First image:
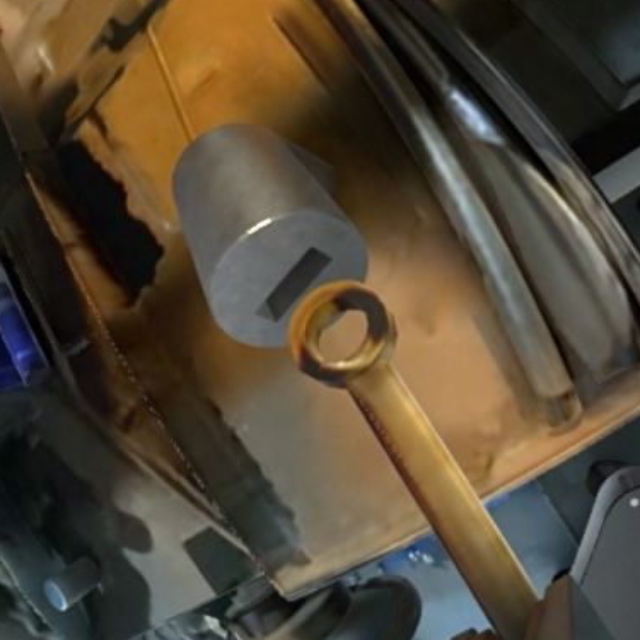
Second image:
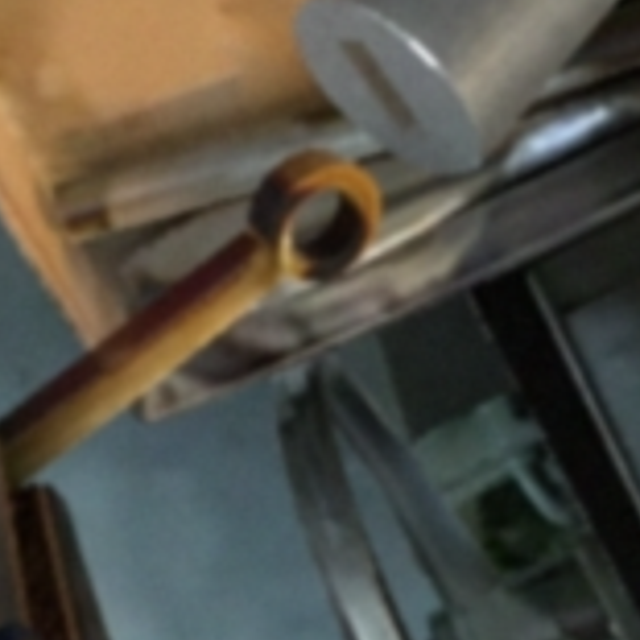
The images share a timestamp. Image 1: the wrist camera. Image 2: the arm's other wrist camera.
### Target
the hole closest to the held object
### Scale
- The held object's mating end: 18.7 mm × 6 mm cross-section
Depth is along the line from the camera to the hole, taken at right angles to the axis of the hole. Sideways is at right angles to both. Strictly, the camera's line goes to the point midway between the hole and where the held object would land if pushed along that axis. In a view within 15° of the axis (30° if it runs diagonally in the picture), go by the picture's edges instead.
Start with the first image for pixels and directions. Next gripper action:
Tilt the held object's rear end 11 degrees toward the viewer, pivoting on its leading end. Twist it 14 degrees anticlockwise, as seen from its rear end. Move the held object 3.1 mm to the left and 5.7 mm away from the viewer. Then slide it straight in.
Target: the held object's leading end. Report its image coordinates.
[318, 298]
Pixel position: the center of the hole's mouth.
[292, 286]
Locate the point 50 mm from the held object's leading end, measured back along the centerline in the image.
[468, 532]
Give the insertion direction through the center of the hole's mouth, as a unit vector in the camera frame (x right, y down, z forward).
[-0.43, -0.76, 0.48]
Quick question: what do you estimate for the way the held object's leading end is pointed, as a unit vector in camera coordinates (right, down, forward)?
[-0.50, -0.81, 0.31]
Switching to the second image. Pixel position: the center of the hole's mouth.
[383, 90]
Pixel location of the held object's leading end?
[364, 175]
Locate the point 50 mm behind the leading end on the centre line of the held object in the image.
[94, 392]
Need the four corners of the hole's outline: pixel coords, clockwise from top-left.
[336, 40], [362, 41], [430, 138], [403, 135]
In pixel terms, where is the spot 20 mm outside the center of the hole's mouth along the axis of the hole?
[297, 181]
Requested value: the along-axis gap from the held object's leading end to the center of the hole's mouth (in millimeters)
12.7 mm
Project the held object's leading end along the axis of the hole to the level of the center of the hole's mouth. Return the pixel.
[417, 117]
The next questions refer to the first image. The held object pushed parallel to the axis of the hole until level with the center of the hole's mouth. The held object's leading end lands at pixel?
[295, 261]
